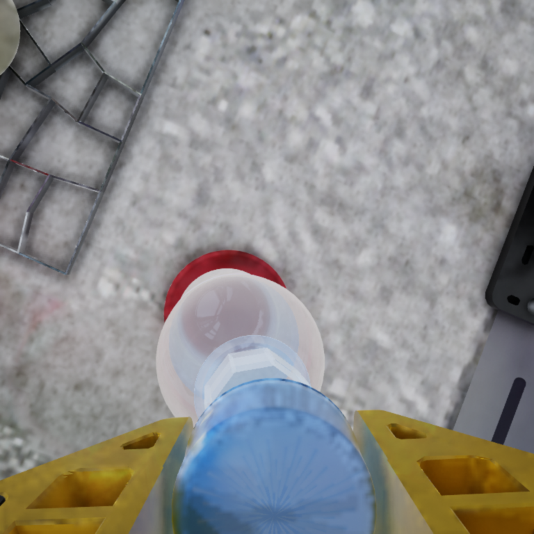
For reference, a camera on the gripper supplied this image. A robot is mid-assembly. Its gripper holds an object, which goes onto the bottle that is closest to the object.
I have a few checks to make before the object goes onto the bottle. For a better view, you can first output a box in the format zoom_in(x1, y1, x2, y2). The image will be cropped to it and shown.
zoom_in(170, 244, 460, 534)
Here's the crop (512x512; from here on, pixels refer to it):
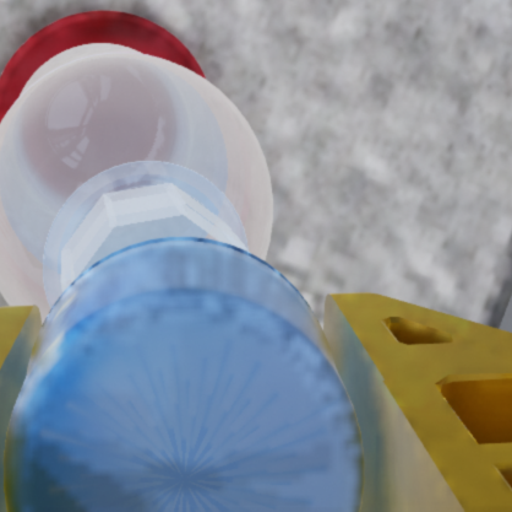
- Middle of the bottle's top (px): (160,304)
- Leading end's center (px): (181,385)
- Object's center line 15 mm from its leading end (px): (183,456)
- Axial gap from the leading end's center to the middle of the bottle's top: 20.8 mm
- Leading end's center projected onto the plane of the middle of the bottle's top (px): (159,318)
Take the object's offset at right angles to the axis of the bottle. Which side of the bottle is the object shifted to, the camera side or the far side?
The far side, 1.7 mm.
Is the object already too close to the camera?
No
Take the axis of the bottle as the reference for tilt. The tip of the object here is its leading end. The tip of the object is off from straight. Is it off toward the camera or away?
away
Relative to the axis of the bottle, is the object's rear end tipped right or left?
Left
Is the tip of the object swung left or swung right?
It's swung right.
